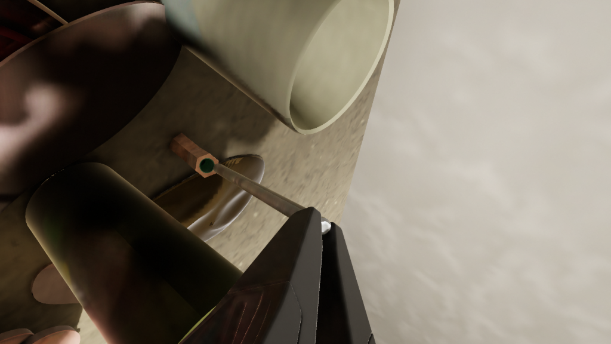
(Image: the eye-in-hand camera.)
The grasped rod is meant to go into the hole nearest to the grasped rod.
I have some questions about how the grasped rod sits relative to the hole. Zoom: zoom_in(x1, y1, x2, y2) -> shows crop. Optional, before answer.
zoom_in(170, 100, 270, 200)
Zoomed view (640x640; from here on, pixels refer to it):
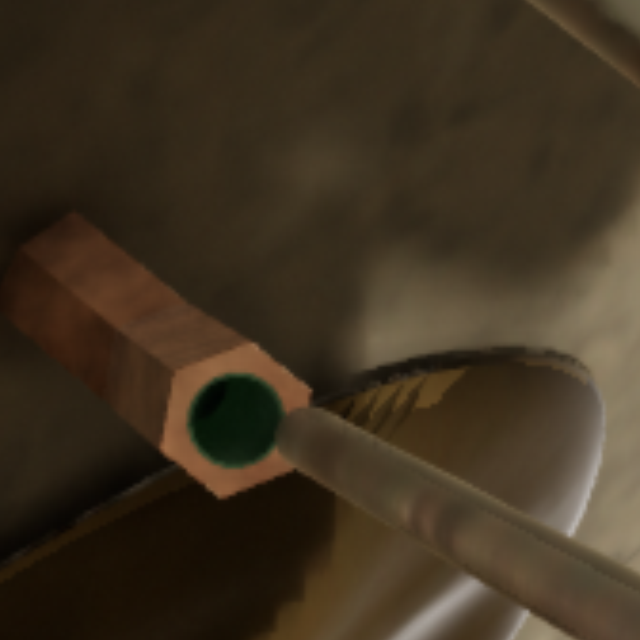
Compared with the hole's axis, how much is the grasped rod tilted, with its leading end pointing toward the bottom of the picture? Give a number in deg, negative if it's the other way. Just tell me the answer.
+1.4
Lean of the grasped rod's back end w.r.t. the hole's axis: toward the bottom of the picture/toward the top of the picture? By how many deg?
1.4° up
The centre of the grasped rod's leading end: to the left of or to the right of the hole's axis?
Right
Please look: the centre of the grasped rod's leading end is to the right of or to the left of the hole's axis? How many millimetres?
3.7 mm right
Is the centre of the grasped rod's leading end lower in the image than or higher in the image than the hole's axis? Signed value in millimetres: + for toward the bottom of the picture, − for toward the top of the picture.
-0.3
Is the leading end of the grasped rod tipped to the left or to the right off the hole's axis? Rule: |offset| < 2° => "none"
none
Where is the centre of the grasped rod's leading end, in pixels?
(304, 436)
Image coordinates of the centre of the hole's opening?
(236, 420)
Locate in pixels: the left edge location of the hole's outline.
(191, 423)
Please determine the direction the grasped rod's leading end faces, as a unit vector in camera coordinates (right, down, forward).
[-0.44, -0.15, 0.89]
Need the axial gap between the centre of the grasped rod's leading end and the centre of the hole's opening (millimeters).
13.2
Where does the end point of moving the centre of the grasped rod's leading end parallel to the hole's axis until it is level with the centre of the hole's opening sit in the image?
(273, 414)
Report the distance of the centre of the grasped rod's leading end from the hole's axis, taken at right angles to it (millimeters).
3.7
